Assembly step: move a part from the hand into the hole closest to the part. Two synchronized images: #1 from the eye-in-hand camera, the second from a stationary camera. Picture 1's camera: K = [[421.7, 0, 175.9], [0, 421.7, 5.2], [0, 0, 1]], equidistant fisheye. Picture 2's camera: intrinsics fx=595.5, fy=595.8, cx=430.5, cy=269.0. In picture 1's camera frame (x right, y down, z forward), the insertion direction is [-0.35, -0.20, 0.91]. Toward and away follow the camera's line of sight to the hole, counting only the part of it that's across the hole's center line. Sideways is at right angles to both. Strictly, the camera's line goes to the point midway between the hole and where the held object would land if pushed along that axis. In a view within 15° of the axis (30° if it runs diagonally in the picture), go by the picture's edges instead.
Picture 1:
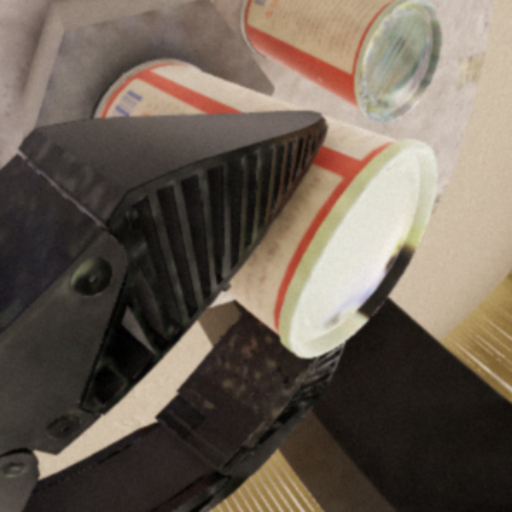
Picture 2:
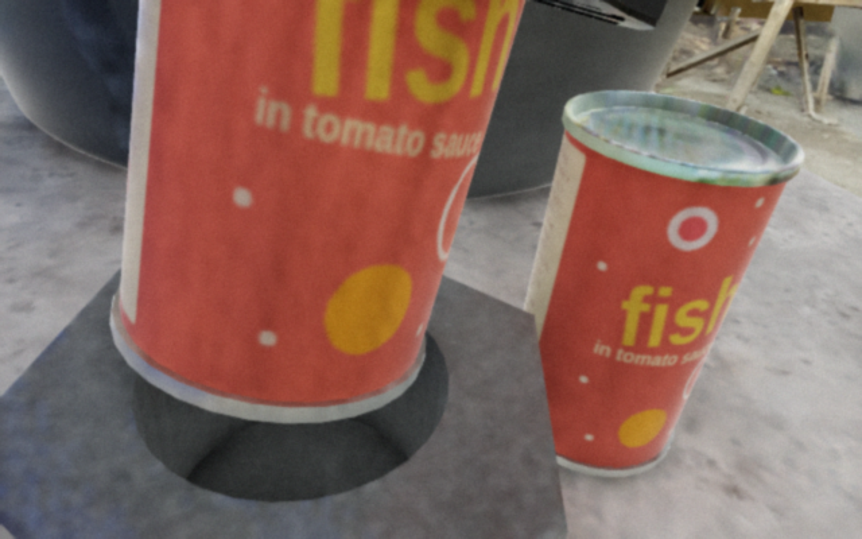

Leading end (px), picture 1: [158, 129]
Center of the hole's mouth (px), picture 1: [159, 127]
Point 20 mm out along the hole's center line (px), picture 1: [178, 154]
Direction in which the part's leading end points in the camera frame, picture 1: [-0.53, -0.09, 0.84]
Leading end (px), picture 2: [278, 324]
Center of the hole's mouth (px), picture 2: [299, 370]
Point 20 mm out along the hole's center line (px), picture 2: [296, 275]
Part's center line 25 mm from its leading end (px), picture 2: [304, 187]
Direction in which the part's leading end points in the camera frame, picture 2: [-0.26, 0.88, 0.39]
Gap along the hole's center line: 7.8 mm
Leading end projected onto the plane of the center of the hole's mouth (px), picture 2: [280, 359]
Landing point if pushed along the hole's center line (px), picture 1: [151, 119]
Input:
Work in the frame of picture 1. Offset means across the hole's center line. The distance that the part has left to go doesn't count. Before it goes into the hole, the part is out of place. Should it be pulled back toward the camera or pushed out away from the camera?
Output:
Pushed out
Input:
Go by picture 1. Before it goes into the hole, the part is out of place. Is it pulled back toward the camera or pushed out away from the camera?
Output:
Pulled back
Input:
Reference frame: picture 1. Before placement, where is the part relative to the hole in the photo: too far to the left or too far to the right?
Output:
It's too far to the left.
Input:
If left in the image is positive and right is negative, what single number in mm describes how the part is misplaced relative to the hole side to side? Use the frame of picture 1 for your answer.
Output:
+0.7 mm
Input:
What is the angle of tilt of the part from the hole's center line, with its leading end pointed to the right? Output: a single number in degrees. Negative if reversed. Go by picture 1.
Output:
-13
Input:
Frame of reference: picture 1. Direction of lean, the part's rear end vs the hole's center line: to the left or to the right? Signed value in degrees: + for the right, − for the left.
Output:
13
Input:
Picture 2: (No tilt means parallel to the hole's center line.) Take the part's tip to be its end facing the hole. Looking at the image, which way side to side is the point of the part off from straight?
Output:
Left
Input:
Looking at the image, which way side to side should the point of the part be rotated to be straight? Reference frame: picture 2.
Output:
Right
